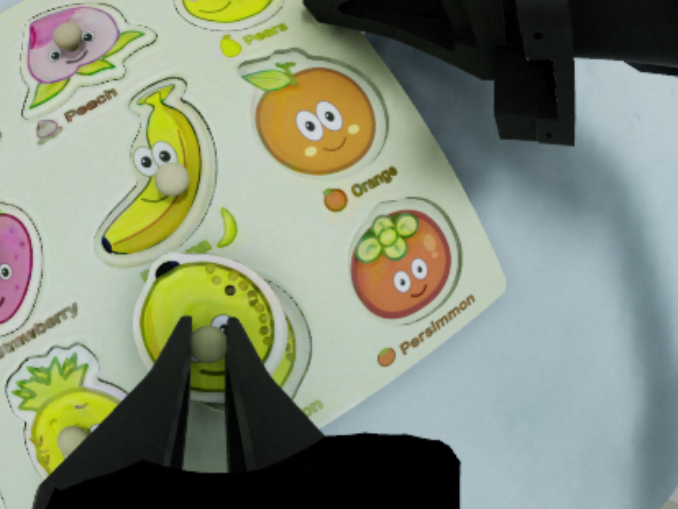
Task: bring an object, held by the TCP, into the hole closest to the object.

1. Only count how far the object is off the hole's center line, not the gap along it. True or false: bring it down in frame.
True

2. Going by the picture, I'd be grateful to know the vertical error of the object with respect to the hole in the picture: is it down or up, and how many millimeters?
Up, 6.5 mm

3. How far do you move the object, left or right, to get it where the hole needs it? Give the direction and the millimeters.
11.7 mm right

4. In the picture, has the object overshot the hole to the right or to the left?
It has overshot to the left.

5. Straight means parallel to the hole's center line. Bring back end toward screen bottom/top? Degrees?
Toward screen top, 16°
